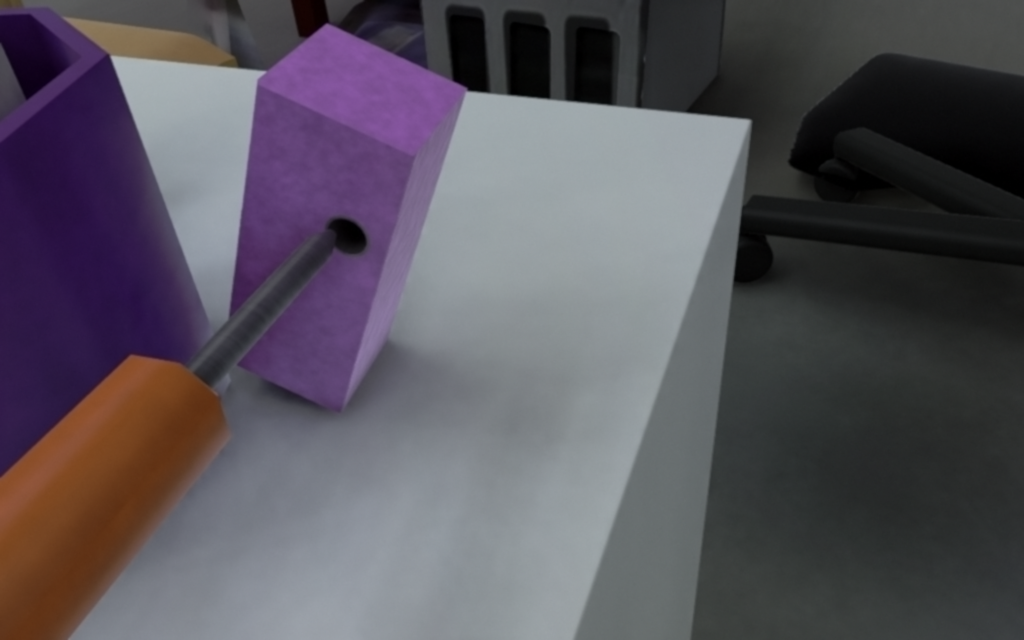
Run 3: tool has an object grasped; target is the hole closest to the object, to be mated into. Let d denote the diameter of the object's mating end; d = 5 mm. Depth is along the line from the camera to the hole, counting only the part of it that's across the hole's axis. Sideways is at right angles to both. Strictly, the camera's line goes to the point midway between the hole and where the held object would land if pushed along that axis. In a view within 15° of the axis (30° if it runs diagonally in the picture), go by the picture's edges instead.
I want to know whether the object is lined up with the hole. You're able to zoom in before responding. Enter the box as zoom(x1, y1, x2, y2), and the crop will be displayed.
zoom(230, 180, 420, 370)
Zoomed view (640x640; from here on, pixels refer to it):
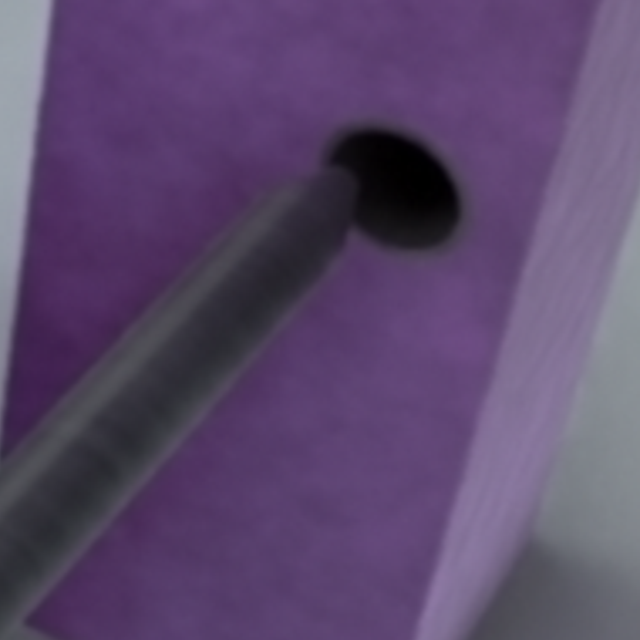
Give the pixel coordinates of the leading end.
(344, 179)
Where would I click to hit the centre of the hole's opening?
(394, 190)
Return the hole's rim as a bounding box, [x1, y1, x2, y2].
[328, 129, 460, 250]
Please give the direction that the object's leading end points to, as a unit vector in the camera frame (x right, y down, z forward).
[0.29, -0.57, 0.77]
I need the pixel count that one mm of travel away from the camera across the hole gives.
13.9
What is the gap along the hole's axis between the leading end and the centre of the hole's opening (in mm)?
4 mm
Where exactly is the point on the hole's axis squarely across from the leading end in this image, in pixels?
(363, 229)
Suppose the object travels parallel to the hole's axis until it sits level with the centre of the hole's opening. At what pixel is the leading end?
(376, 141)
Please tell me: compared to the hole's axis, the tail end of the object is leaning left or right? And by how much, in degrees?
left, 2 degrees
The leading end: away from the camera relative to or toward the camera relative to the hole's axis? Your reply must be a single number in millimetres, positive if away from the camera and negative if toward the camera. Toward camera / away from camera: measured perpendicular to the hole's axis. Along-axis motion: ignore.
-2
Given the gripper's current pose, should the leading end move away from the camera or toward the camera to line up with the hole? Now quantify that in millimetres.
away, 2 mm
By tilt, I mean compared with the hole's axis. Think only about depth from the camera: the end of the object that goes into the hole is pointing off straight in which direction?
Away from the camera
